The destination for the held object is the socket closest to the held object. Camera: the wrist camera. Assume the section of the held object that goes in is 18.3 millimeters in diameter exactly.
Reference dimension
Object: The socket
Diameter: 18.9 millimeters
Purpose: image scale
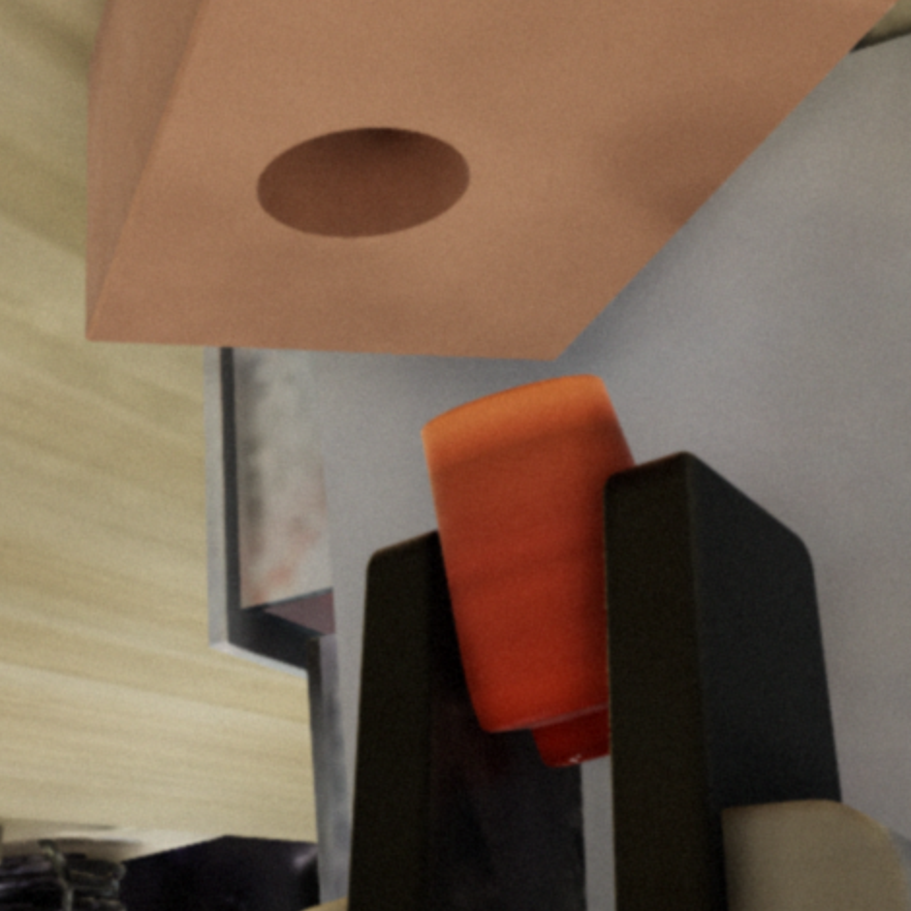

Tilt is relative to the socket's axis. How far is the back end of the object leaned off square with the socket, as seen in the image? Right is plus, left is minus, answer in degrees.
8°
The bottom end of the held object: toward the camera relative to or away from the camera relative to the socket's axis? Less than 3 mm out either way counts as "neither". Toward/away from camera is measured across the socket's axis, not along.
neither
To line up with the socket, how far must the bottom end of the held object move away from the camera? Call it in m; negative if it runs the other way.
-0.0013
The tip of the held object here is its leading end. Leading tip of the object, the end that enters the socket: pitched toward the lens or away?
Toward the lens
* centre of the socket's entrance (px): [364, 185]
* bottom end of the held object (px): [511, 403]
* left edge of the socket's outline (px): [257, 198]
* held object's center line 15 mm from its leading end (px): [562, 582]
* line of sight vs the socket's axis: 60°
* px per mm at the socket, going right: 11.3
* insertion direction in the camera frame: [-0.13, -0.86, 0.49]
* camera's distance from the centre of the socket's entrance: 13.2 cm
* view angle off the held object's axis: 81°
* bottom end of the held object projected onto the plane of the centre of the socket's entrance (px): [479, 179]
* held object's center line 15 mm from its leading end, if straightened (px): [536, 582]
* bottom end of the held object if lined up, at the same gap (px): [386, 413]
